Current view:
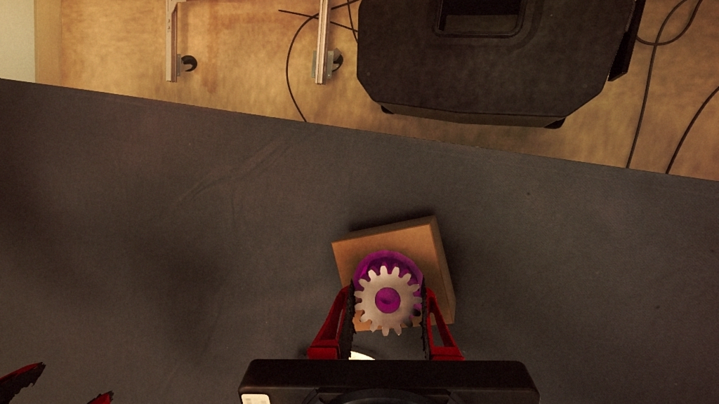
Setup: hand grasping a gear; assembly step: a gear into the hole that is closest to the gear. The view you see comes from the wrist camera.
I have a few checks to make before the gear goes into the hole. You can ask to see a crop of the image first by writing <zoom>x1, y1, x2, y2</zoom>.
<zoom>340, 230, 450, 340</zoom>
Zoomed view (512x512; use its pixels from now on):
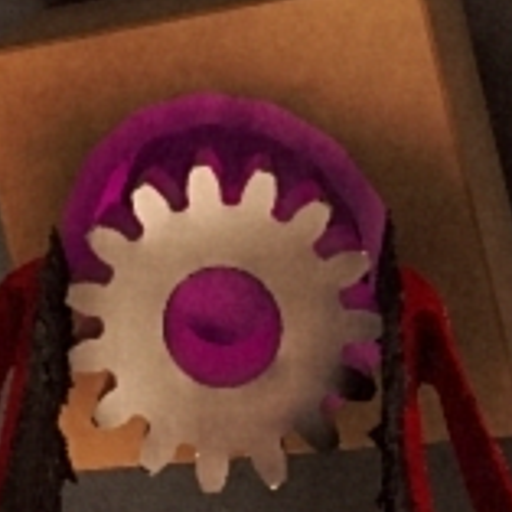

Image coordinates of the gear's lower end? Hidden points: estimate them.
(224, 292)

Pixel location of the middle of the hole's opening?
(225, 263)

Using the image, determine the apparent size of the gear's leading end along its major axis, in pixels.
294

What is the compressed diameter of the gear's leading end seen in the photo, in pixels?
282

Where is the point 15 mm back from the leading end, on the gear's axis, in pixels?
(223, 312)

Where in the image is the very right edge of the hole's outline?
(369, 282)

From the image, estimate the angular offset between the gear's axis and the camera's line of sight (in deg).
10.1

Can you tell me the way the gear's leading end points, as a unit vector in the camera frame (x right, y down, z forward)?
[0.10, 0.11, 0.99]

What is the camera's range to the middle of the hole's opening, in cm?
23.3 cm

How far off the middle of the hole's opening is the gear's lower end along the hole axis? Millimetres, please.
10.0 mm

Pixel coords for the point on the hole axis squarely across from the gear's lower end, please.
(209, 288)

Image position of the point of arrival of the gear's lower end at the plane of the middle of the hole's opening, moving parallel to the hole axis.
(239, 267)

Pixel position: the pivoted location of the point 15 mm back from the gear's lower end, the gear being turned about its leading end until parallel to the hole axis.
(198, 333)

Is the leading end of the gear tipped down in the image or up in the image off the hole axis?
Down

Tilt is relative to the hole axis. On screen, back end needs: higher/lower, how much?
Lower, 12.8°

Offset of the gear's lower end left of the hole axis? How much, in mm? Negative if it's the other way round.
-2.3

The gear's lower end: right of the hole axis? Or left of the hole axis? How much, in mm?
2.3 mm right
